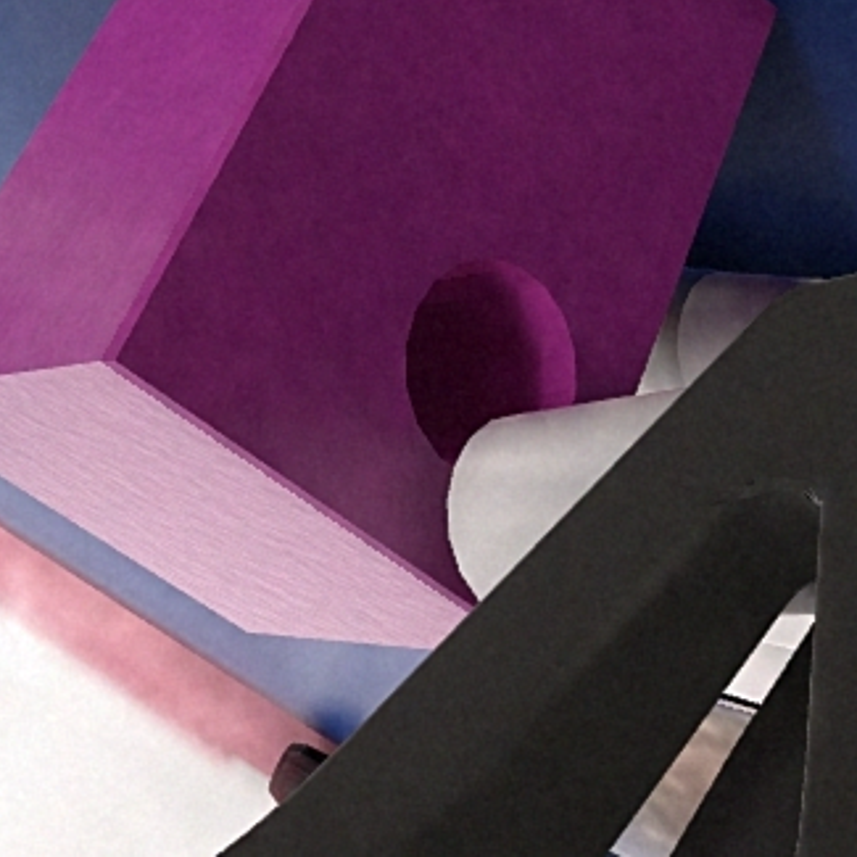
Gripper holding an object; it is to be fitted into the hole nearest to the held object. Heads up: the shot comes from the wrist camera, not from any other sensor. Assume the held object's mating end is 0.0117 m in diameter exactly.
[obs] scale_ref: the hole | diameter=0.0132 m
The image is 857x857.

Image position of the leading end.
(521, 516)
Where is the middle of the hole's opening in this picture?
(493, 368)
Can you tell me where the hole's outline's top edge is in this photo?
(488, 257)
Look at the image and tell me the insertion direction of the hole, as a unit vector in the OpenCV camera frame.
[-0.62, 0.21, 0.75]
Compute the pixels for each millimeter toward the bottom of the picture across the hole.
17.1
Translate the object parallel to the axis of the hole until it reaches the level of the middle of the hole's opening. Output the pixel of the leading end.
(497, 516)
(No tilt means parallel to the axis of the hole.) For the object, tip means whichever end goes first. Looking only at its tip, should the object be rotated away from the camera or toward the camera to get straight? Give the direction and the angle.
Away from the camera, 3°
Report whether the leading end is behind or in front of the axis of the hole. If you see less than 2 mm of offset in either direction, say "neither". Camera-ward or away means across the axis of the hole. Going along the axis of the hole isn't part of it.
neither
